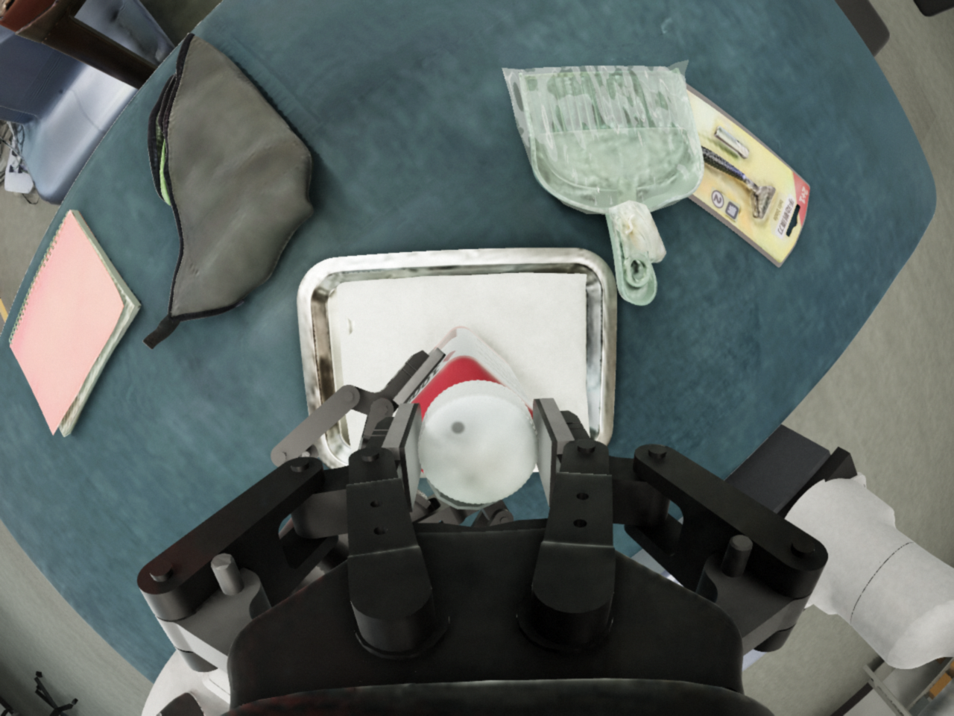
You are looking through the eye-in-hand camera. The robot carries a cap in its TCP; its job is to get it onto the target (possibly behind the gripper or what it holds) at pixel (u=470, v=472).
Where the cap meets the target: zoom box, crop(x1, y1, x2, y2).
crop(280, 240, 610, 570)
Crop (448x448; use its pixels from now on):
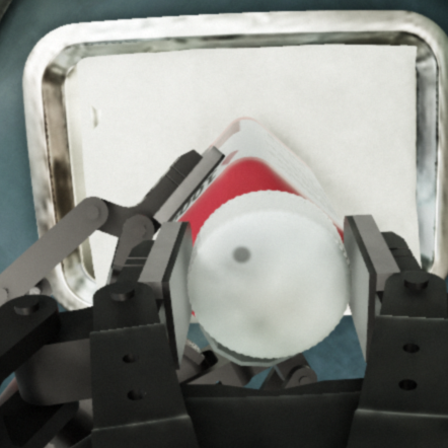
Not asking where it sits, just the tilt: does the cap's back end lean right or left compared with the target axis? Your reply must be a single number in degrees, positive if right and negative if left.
-1
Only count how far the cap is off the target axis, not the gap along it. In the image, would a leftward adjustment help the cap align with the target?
Yes
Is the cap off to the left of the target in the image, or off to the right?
It's off to the right.
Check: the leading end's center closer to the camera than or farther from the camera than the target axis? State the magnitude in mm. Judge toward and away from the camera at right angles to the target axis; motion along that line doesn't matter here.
closer, 18 mm
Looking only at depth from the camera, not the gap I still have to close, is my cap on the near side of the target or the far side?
It's on the near side.
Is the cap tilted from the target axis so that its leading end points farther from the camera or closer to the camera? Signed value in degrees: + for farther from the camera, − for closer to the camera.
-1
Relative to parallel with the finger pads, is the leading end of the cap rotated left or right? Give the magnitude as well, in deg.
left, 1°
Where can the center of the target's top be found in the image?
[258, 315]
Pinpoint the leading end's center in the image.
[268, 262]
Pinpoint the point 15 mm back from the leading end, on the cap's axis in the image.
[269, 285]
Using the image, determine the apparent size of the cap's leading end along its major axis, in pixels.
152 px
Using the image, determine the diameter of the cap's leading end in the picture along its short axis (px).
139 px
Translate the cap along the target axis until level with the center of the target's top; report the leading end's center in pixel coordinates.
[267, 255]
